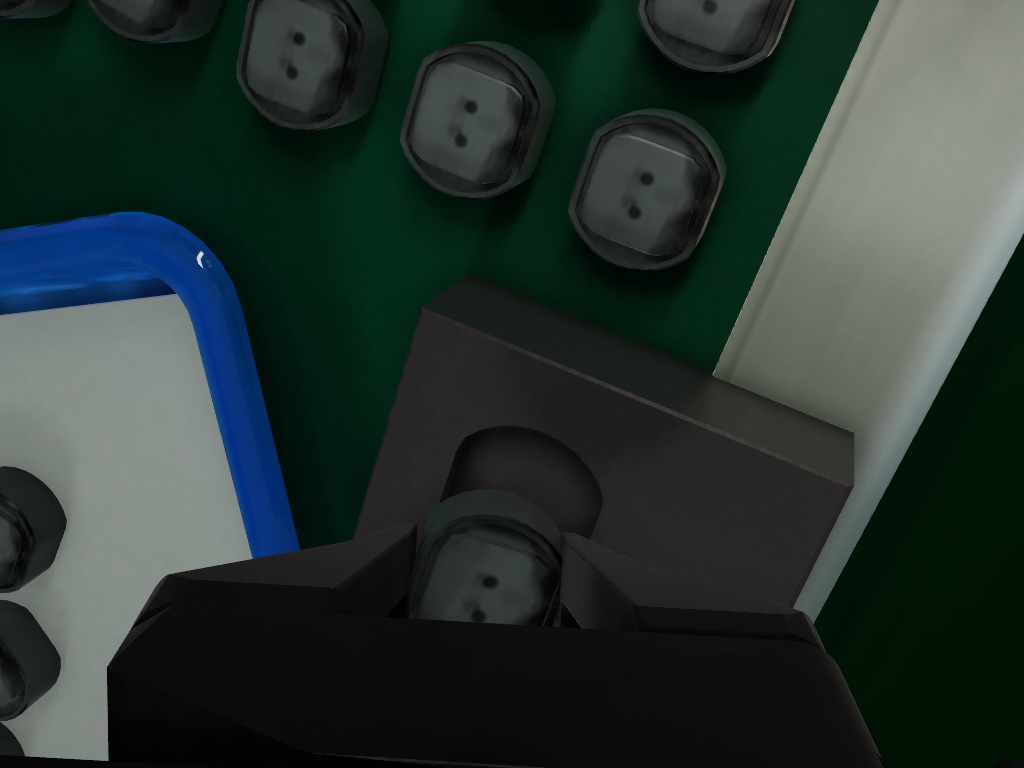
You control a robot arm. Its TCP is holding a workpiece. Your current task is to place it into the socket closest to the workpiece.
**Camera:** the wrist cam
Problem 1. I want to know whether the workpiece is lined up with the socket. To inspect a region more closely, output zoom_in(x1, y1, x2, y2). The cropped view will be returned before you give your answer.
zoom_in(340, 300, 710, 670)
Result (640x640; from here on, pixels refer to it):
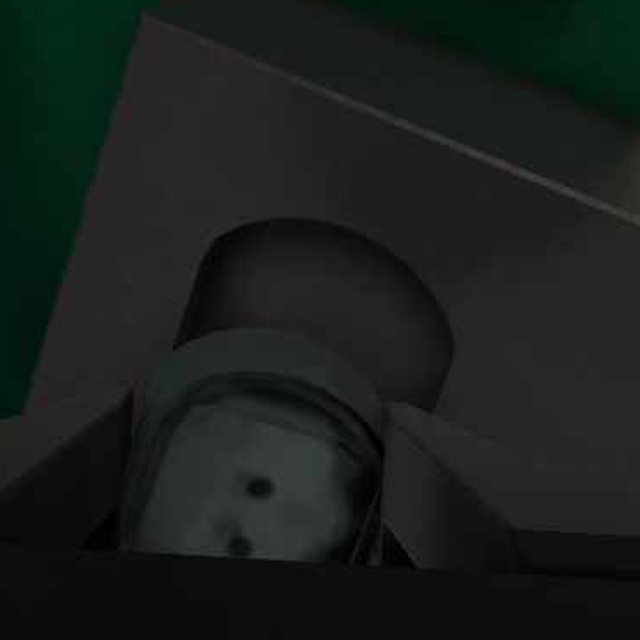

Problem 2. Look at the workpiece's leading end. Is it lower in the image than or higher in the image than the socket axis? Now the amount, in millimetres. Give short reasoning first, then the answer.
Leading end at (254, 456), socket at (307, 360)
Gap along the axis ≈ 18.8 mm
Pushed straight in, it lands at (305, 377)
Its miss has a component of 16.7 px toward the bottom of the picture
Scale that way ≈ 8.43 px/mm
Offset = 16.7 / 8.43 = 2.0 mm
Answer: 2.0 mm lower

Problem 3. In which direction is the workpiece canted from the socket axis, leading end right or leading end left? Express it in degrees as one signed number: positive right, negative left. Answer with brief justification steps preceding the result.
Leading end at (254, 456)
10 mm back along its center line: (251, 500)
If it were straight, that would be at (223, 504)
The difference has a component of 27.2 px right
At about 10.19 px/mm, that's 27.2 / 10.19 = 2.7 mm
Its tail end leans asin(2.7 / 10) = 16° that way, so its leading end points left
Answer: -16

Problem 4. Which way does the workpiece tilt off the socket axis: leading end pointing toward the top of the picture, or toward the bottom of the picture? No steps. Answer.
down
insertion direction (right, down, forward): [0.27, -0.31, 0.91]
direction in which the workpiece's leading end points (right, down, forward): [0.01, -0.26, 0.97]
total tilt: 16 degrees
